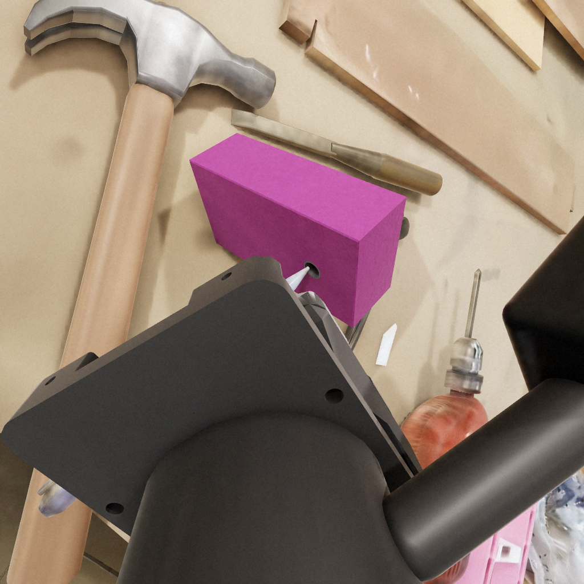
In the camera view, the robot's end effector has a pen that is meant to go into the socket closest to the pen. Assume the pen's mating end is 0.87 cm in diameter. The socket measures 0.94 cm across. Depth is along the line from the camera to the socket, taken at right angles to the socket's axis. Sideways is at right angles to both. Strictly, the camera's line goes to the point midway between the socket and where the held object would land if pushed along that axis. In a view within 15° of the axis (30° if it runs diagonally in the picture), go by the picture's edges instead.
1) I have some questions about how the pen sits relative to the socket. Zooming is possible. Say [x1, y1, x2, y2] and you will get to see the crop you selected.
[260, 210, 360, 310]
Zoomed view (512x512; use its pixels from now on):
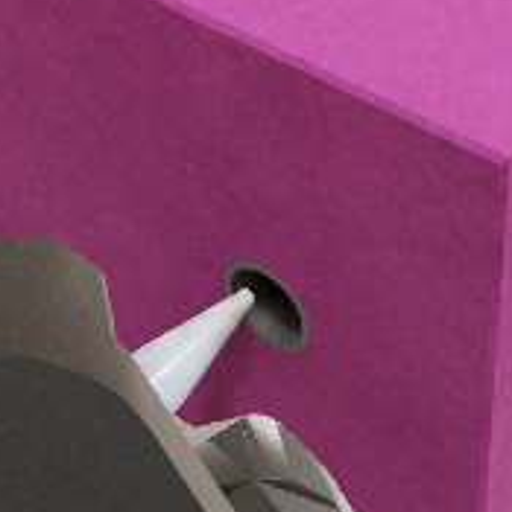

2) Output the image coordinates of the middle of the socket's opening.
(266, 306)

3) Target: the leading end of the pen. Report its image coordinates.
(248, 294)

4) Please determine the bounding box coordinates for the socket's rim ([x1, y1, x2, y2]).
[231, 269, 302, 343]

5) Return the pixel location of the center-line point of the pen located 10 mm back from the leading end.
(182, 356)

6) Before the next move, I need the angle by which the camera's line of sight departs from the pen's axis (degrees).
64

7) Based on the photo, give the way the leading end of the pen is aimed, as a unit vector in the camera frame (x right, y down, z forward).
[0.68, -0.64, 0.36]

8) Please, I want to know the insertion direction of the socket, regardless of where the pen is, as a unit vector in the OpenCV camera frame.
[0.66, -0.61, 0.44]

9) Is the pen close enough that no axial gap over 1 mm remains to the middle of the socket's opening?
Yes

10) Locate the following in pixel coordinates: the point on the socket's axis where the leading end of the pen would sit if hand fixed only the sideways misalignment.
(263, 309)

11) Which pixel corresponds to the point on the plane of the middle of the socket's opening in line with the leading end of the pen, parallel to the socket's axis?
(251, 292)

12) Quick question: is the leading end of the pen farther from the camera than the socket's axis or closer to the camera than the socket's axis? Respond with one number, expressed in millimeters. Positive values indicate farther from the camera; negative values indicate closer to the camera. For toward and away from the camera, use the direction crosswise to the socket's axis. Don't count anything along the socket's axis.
0

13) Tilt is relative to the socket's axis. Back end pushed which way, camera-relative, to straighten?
Toward the camera.

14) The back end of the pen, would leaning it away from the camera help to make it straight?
No
